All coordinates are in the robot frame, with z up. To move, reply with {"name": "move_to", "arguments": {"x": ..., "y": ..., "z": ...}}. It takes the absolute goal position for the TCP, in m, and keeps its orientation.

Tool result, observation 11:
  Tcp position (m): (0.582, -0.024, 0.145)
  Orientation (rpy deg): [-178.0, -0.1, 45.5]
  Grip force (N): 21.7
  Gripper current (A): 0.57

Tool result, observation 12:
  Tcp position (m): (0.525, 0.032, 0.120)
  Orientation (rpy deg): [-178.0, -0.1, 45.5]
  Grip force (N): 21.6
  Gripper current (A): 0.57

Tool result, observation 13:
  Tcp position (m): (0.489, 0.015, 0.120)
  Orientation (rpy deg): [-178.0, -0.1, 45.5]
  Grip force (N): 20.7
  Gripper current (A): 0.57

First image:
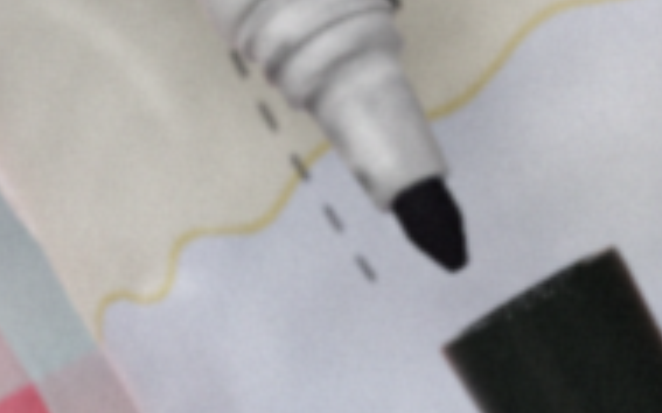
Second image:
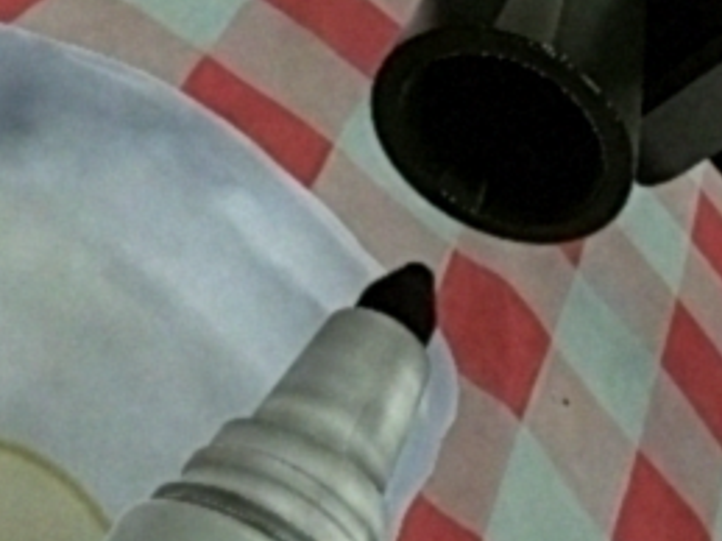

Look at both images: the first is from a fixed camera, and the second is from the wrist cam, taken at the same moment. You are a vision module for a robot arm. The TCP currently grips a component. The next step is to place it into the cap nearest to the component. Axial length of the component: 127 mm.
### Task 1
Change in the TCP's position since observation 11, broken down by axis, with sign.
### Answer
(-0.093, 0.039, -0.025)
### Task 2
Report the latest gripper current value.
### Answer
0.57 A
